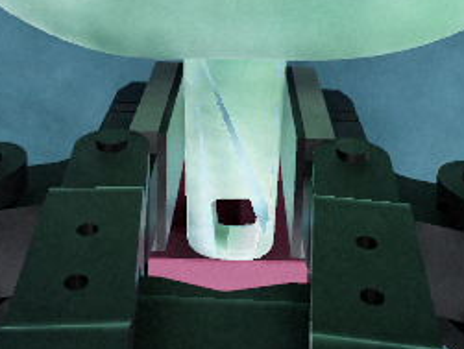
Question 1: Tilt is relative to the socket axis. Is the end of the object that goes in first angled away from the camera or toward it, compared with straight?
away

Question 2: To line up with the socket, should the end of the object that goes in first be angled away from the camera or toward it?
toward

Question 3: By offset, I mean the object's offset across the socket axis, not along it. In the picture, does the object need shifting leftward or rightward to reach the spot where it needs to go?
It needs shifting leftward.

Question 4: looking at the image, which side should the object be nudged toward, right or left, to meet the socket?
left

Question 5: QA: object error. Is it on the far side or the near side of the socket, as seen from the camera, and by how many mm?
Near side, 11.9 mm

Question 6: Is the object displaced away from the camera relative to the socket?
No
